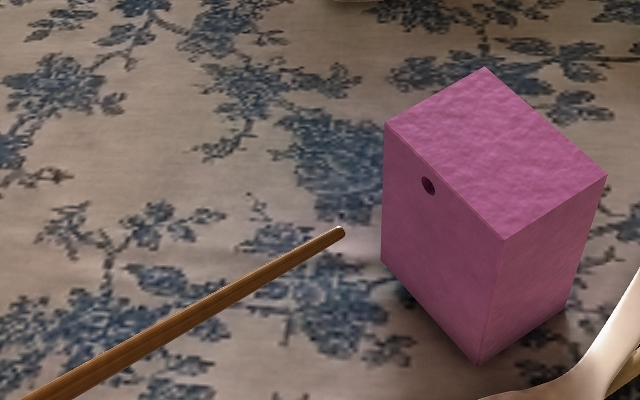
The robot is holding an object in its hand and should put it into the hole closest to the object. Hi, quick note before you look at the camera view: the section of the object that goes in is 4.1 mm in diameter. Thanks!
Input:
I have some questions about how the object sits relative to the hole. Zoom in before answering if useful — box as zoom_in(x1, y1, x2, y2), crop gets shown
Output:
zoom_in(250, 100, 500, 350)
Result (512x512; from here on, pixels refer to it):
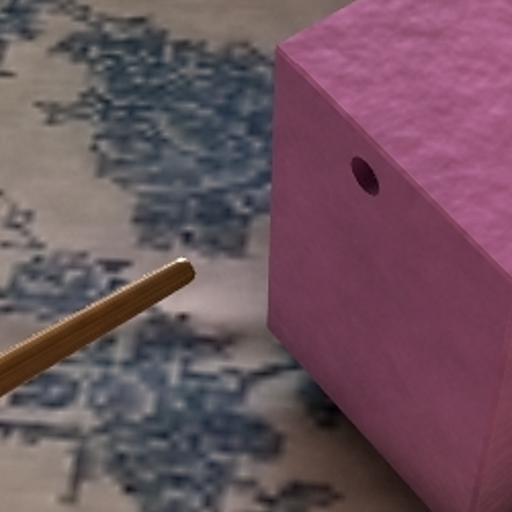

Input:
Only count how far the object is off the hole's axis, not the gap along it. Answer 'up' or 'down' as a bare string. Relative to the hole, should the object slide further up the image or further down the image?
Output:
down

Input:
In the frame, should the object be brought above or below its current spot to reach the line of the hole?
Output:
Below

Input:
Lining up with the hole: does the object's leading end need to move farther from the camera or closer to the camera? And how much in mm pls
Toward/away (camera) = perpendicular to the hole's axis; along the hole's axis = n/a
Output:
farther, 2.7 mm

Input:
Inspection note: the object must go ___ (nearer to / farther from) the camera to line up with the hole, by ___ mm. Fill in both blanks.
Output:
Farther from, 2.7 mm

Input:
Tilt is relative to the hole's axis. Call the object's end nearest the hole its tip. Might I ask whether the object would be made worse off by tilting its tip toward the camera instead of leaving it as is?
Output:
Yes

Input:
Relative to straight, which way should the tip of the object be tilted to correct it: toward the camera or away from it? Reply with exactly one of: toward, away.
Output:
away
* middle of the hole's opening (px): x=365, y=176
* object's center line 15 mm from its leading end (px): x=72, y=334
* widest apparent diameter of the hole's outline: 45 px
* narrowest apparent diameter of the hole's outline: 19 px
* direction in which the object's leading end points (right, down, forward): [0.86, -0.48, 0.19]
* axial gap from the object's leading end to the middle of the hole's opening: 24.8 mm
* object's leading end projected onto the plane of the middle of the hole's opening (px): x=367, y=161
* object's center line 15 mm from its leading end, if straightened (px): x=77, y=334
